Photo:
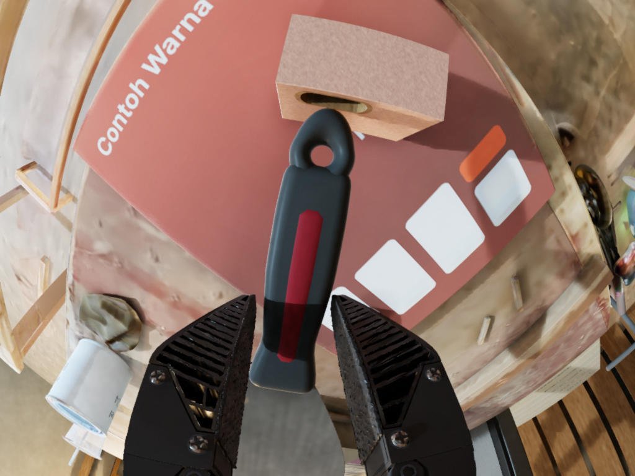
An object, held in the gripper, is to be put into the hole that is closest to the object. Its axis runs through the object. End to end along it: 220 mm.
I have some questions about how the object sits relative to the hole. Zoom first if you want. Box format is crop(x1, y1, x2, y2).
crop(180, 70, 480, 370)
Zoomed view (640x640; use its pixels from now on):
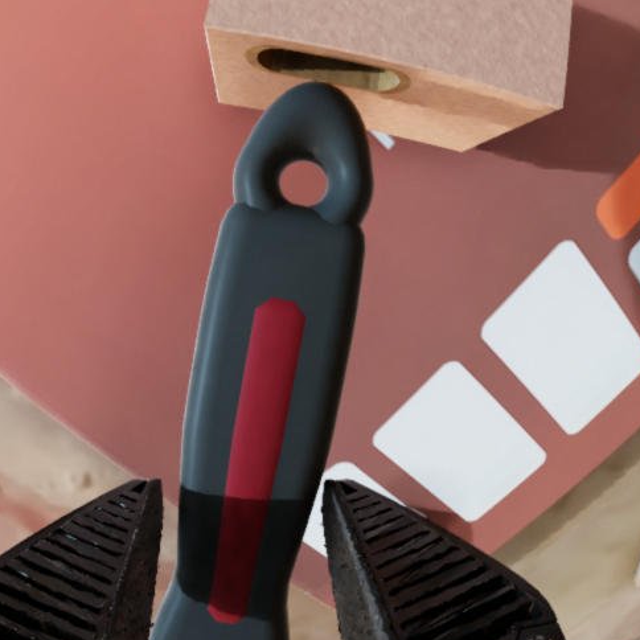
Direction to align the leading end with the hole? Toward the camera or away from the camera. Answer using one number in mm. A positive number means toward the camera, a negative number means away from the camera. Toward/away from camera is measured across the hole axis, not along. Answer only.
1.8
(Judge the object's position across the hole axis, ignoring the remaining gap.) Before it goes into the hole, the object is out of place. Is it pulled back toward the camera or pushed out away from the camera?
Pushed out
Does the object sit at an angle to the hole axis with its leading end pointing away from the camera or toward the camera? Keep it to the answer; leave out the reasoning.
Away
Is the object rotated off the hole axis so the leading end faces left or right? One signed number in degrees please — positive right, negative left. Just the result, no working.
0
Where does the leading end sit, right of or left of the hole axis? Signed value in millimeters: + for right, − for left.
-0.6
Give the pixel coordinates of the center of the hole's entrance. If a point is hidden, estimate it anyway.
[328, 70]
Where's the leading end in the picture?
[322, 83]
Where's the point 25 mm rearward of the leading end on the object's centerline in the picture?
[300, 204]
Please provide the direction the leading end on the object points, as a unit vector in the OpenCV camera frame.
[0.18, -0.98, -0.11]
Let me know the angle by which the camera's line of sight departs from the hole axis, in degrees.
72
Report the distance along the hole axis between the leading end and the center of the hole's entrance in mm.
2.3 mm
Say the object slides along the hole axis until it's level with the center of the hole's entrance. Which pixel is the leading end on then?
[324, 72]
